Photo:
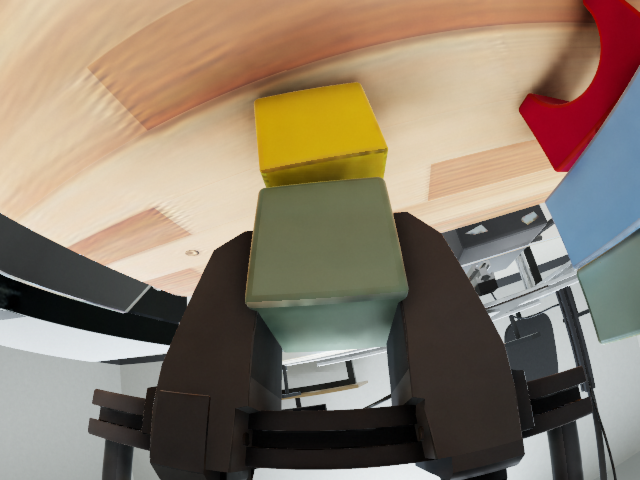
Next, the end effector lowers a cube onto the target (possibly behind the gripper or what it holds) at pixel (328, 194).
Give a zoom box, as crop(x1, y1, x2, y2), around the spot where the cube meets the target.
crop(160, 100, 490, 430)
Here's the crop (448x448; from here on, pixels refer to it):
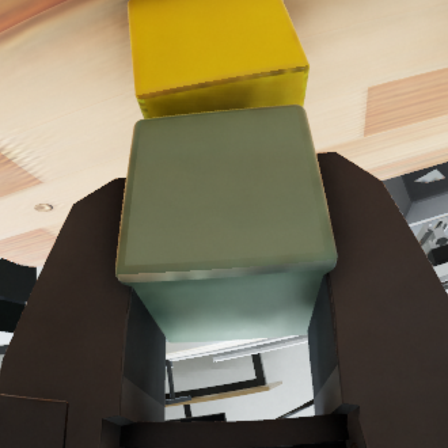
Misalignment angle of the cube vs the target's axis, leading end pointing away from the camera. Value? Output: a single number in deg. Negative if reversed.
13
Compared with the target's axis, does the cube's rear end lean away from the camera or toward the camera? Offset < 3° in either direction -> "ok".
Toward
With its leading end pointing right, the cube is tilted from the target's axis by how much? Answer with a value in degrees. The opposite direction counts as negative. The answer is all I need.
7
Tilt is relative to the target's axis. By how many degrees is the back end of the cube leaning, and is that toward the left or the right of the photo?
7°, toward the left.
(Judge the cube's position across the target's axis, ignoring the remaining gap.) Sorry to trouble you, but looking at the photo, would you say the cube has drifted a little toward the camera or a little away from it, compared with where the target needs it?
away
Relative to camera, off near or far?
Far
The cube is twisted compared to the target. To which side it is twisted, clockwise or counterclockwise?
Counterclockwise
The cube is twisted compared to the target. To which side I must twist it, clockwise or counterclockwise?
Clockwise
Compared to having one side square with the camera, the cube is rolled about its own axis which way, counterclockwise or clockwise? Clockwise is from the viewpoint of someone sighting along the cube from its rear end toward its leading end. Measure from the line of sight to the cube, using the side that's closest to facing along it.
Counterclockwise
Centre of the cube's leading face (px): [226, 165]
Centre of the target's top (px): [228, 128]
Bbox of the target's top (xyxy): [133, 65, 314, 177]
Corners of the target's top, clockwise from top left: [133, 96], [314, 65], [297, 152], [164, 177]
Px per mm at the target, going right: 5.3
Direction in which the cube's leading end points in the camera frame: [-0.02, -0.80, 0.60]
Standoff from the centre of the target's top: 6 mm
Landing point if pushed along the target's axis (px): [220, 137]
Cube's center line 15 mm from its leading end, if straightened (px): [242, 240]
